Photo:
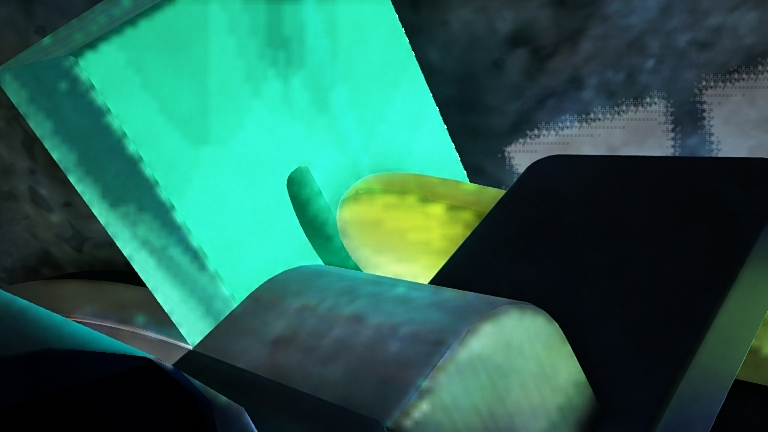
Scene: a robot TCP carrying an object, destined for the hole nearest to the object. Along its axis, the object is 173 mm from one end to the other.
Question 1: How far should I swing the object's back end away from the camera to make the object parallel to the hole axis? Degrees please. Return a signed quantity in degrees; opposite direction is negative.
2
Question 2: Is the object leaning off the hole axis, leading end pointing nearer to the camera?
No
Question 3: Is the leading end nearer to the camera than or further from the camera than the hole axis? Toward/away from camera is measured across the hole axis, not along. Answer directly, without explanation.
Nearer
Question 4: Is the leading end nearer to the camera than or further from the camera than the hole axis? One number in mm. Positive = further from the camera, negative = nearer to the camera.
-4.8
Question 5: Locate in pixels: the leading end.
(355, 239)
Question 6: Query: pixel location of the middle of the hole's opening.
(324, 232)
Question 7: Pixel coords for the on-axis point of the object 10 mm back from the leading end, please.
(400, 246)
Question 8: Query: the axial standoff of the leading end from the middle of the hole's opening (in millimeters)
13.8 mm
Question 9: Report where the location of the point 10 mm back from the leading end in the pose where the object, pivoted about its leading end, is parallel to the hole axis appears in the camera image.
(402, 247)
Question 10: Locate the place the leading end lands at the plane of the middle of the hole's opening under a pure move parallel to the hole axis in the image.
(299, 229)
